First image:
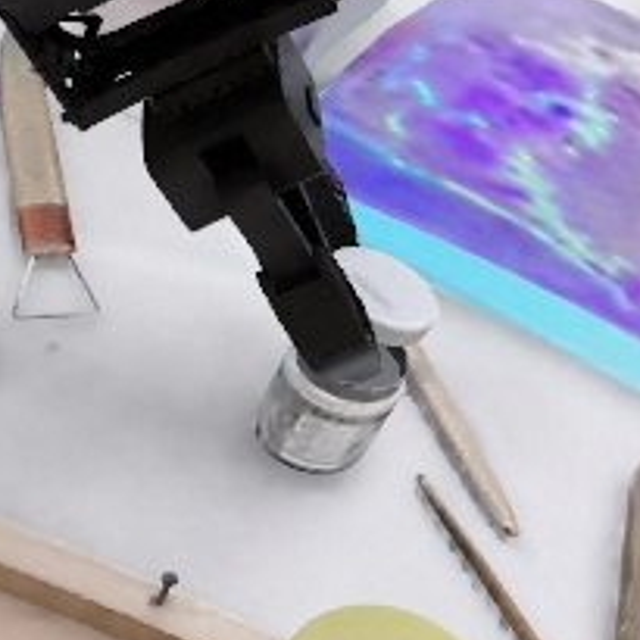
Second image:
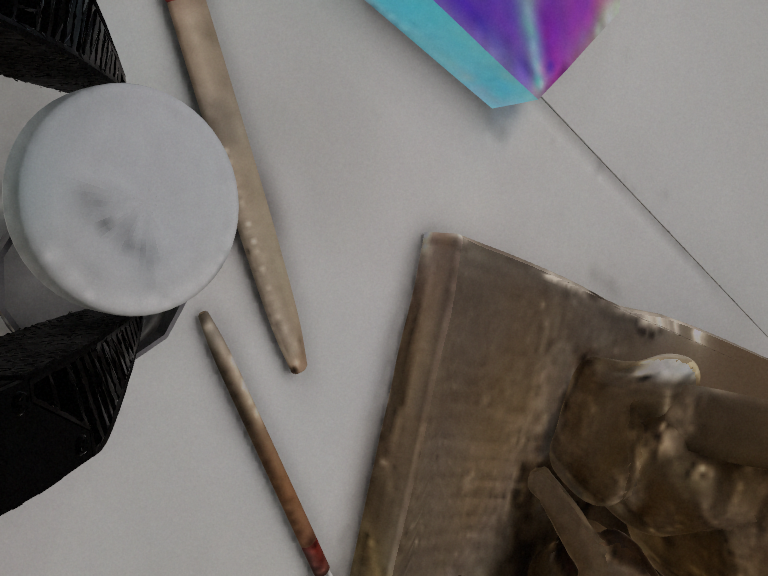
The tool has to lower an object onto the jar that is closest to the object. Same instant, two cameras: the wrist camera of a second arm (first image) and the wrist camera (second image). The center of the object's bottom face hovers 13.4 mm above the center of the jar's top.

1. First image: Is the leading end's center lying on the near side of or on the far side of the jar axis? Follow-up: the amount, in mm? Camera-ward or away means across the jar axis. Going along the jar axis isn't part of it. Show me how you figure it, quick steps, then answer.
The first image: leading end at (371, 303), jar at (356, 352)
The second image: leading end at (125, 202), jar at (102, 279)
Let g be the gap along the axis, d the offset away from the first image's camera, and s the offset to the right in the first image
s ≈ -6.2 mm
In the first image it looks 23.2 mm out along the axis: 0.81 g + 0.59 d = 23.2
In the second image it looks -21.3 mm across the axis (down is positive): -1.0 d + 0.05 s = -21.3
Solving: g = 13.4 mm, d = 21.0 mm
So: Far side, 21.0 mm
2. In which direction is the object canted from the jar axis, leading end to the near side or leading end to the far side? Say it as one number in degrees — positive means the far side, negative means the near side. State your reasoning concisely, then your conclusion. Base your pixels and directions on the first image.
If it were straight, the object would be seen about 56° from end-on
It's seen about 60° from end-on
Its back end leans 60 - 56 = 4° to the far side, so its leading end points to the near side
So: -4
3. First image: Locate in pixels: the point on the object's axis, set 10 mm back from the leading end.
(383, 288)
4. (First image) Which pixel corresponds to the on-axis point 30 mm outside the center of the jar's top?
(386, 305)
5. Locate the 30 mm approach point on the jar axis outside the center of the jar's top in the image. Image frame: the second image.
(140, 290)
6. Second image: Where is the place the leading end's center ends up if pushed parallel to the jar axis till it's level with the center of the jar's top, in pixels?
(108, 202)
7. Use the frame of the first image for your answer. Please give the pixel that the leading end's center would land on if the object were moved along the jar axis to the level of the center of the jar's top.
(358, 324)
